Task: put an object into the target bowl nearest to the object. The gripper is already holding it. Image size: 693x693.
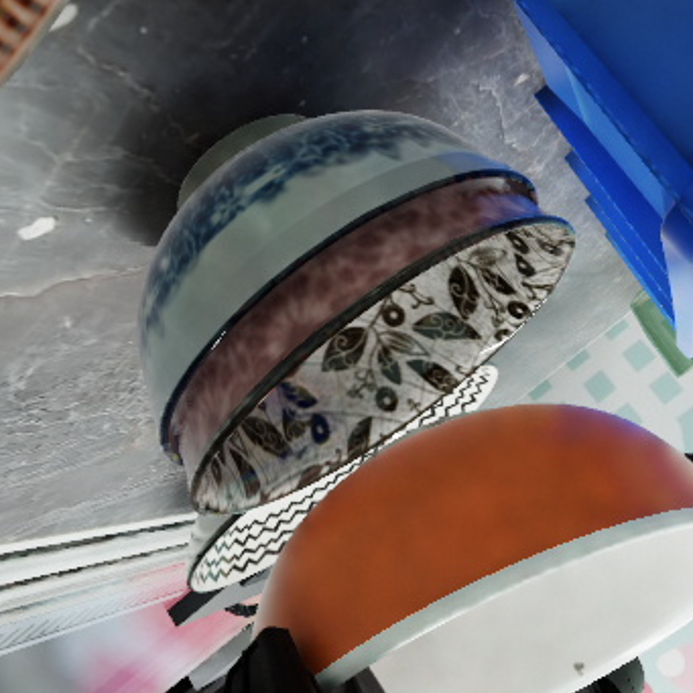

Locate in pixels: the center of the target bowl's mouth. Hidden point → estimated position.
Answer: (399, 376)
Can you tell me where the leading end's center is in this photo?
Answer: (438, 470)
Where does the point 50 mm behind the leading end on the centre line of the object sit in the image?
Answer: (525, 668)
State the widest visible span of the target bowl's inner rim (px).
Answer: 451 px
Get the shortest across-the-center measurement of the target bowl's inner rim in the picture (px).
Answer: 117 px
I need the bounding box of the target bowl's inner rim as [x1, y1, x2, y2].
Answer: [202, 226, 569, 508]
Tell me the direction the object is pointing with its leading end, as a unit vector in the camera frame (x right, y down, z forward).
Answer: [-0.38, -0.73, 0.57]
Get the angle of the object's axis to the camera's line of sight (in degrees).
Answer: 65°
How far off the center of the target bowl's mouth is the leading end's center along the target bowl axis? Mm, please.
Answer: 26.0 mm
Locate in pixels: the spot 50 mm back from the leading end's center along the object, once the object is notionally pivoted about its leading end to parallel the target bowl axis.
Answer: (565, 645)
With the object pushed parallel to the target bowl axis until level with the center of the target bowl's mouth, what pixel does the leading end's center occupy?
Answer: (379, 389)
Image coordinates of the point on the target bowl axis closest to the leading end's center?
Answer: (458, 456)
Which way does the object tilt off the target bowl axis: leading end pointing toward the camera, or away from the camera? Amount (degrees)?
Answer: away, 18°
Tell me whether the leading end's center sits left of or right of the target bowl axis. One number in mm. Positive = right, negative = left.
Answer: -6.1
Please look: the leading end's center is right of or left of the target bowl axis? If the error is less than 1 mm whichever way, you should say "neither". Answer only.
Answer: left
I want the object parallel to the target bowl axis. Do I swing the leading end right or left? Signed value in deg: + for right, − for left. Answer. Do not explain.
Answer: -11
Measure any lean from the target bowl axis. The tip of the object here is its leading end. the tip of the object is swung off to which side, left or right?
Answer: right
